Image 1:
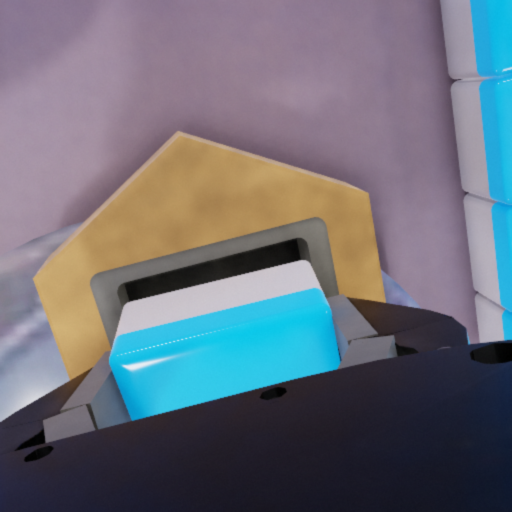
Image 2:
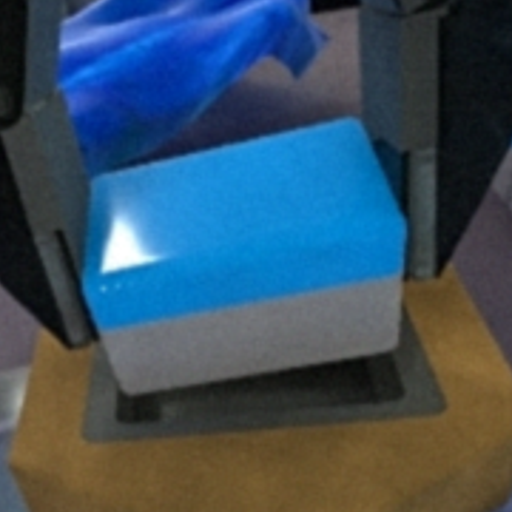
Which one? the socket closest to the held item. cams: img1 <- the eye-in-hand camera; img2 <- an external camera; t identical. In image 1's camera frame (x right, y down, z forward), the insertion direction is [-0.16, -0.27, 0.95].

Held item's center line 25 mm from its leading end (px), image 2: (229, 204)
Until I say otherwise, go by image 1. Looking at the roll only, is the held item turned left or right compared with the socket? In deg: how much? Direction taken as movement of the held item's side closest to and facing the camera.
Left, 1°
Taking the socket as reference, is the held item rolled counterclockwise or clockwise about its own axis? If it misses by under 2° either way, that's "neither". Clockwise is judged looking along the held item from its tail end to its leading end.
neither
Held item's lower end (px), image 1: (231, 336)
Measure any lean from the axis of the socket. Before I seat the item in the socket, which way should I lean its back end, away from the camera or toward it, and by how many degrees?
Toward the camera, by 6 degrees.
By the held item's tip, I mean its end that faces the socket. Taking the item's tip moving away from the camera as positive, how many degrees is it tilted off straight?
-6°
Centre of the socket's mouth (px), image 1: (228, 324)
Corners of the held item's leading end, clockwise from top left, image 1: (121, 301), (309, 256), (331, 367), (160, 409)
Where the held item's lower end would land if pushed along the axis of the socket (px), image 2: (248, 347)
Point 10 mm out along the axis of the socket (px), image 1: (232, 338)
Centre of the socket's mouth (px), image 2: (249, 347)
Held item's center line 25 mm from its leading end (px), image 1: (236, 391)
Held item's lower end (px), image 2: (246, 313)
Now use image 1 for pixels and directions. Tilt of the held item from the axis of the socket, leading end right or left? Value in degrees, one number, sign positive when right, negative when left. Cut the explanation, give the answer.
5
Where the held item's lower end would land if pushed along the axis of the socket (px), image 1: (227, 324)
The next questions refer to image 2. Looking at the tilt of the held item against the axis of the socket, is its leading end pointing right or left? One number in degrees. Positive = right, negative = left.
5
